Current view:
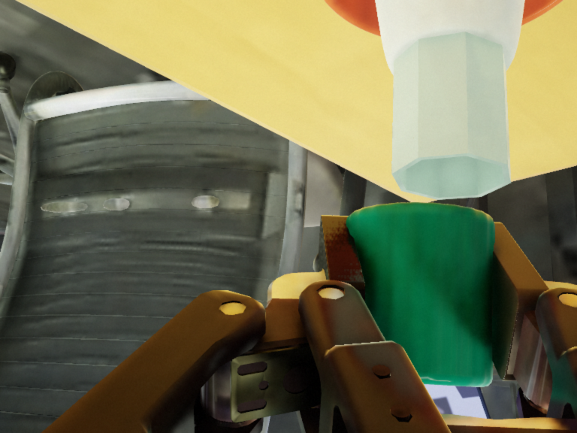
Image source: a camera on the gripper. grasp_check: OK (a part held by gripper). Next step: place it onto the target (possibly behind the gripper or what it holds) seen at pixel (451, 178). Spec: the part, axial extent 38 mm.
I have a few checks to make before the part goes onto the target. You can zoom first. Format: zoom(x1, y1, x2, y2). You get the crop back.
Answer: zoom(240, 80, 540, 380)
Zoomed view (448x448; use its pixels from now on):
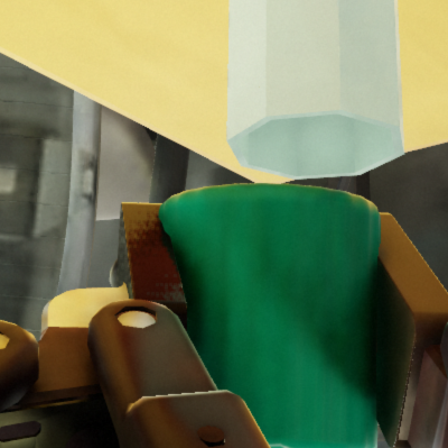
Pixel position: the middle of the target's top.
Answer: (315,148)
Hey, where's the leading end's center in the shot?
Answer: (267,205)
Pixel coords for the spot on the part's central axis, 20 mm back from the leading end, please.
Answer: (265,331)
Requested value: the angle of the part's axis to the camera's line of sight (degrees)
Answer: 77
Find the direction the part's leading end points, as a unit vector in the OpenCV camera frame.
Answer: [0.06, -0.98, 0.21]
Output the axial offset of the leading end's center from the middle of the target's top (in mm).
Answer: 10.8
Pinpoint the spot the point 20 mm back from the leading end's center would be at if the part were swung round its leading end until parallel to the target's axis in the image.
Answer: (267,328)
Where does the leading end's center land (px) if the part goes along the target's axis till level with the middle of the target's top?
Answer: (267,143)
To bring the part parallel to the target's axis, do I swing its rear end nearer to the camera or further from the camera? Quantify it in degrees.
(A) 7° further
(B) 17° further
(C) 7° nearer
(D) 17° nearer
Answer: C
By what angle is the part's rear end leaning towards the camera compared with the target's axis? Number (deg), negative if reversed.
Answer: -7
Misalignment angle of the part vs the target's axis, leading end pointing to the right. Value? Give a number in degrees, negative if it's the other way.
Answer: 1
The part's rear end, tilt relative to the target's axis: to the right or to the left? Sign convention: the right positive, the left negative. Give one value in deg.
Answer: -1
